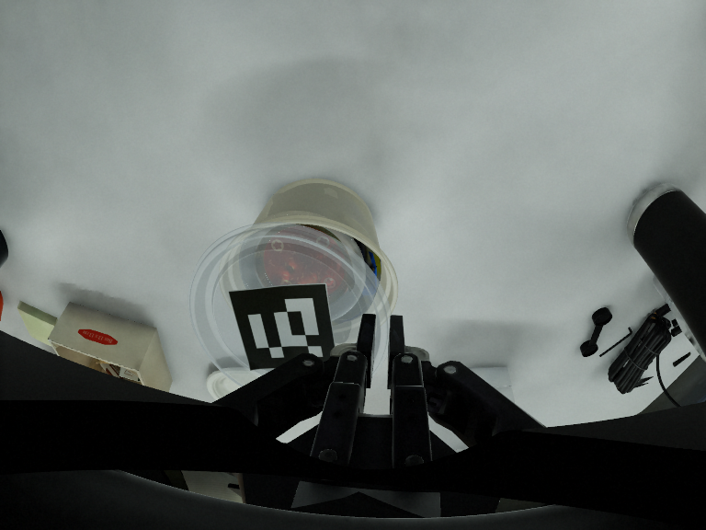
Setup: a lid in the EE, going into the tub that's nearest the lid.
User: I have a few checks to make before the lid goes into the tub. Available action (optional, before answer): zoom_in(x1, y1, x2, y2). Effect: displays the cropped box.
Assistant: zoom_in(110, 130, 440, 460)
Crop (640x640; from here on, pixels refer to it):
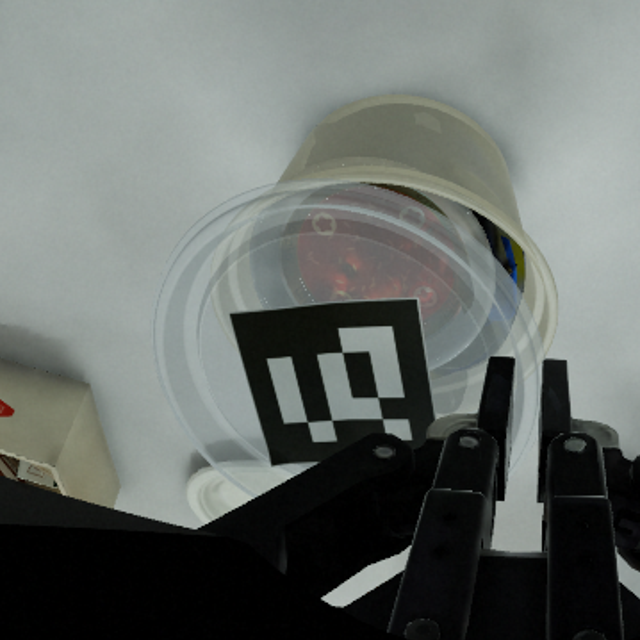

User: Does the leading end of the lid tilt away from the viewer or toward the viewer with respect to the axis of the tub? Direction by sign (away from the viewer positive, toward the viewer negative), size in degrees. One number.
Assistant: 18

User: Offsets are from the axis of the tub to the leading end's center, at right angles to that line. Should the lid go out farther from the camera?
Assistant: Yes

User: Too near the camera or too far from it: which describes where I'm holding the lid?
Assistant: Too near the camera.

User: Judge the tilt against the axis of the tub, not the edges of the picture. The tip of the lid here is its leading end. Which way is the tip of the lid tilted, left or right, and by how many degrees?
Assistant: Right, 8 degrees

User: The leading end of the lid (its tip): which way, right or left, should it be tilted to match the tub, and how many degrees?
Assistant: Left, 8°
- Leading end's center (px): [342, 369]
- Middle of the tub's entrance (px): [380, 321]
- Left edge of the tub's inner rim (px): [216, 289]
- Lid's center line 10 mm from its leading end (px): [333, 387]
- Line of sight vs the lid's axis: 35 deg
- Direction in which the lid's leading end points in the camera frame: [0.09, -0.39, 0.92]
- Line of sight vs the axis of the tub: 47 deg
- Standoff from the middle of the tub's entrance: 24 mm
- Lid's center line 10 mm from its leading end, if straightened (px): [337, 396]
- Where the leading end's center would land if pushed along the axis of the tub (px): [353, 312]
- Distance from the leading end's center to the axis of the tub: 9 mm
